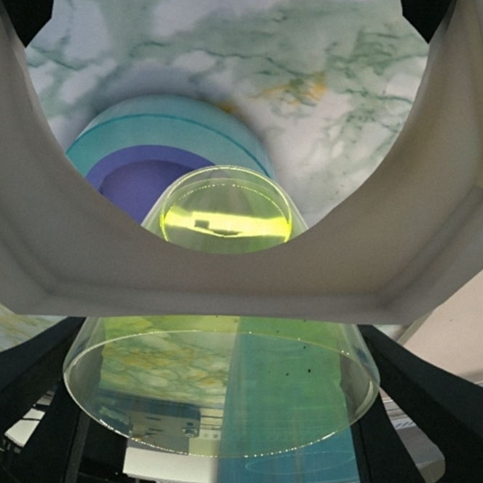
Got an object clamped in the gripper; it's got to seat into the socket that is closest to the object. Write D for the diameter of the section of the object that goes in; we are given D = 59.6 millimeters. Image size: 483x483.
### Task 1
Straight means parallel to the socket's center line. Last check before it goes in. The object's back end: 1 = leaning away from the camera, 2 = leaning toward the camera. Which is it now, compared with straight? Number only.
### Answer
2
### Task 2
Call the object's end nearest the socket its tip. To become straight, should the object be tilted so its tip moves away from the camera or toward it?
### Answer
It should be tilted so its tip moves toward the camera.
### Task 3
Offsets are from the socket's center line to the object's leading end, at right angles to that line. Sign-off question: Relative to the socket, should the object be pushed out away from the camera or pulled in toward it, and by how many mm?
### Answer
Out away from the camera, 9.3 mm
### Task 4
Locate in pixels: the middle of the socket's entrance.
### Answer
(163, 224)
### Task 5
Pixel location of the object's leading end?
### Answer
(226, 225)
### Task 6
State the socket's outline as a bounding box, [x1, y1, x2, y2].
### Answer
[92, 159, 238, 274]
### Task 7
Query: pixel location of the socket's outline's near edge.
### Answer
(170, 161)
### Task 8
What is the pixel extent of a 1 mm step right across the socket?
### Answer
2.4
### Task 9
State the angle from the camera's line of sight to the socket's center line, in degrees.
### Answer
42°
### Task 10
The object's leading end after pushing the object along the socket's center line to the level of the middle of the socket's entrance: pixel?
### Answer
(226, 218)
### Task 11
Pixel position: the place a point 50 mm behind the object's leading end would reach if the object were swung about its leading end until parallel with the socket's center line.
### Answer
(220, 333)
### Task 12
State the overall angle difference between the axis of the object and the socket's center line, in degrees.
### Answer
5°
